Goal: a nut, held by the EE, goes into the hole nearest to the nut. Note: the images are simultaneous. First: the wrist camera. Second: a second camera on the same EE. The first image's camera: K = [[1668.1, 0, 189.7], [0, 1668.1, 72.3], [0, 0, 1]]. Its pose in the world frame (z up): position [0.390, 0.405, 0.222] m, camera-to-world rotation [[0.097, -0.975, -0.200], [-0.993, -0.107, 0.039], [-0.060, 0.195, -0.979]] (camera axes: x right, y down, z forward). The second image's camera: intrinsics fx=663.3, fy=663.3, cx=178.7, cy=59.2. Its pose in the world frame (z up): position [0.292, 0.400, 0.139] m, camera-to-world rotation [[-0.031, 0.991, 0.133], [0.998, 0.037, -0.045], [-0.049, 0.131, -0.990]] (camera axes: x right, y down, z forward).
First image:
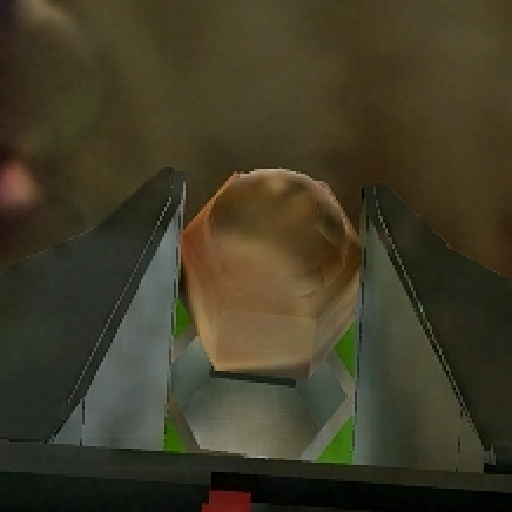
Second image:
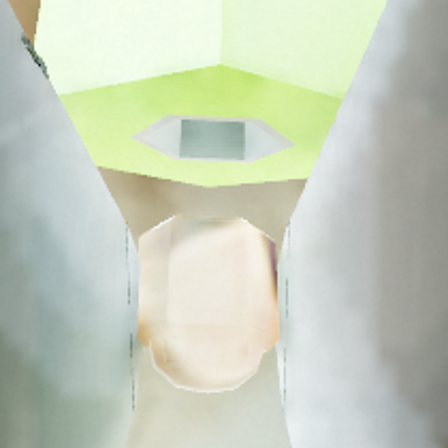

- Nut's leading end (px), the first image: (266, 312)
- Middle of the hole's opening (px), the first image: (254, 385)
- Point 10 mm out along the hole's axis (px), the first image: (261, 331)
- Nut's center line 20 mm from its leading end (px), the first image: (278, 210)
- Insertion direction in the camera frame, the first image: [-0.05, 0.72, 0.69]
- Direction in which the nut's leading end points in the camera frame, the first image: [-0.02, 0.63, 0.78]
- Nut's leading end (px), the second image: (207, 232)
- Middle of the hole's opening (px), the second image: (212, 141)
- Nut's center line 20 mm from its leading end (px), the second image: (204, 388)
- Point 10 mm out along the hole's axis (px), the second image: (210, 207)
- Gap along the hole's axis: 14 mm
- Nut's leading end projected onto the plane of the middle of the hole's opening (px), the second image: (210, 140)
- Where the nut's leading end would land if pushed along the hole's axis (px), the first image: (257, 387)
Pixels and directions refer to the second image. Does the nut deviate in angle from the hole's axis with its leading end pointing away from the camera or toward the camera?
Away
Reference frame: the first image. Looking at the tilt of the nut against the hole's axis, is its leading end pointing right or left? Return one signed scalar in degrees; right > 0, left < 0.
0.5
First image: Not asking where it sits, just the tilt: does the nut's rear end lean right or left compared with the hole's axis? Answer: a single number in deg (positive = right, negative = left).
-0.5
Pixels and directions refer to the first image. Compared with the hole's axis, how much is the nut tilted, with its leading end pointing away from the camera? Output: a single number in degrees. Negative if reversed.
7.7
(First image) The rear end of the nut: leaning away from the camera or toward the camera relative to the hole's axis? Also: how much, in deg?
Toward, 7.7°
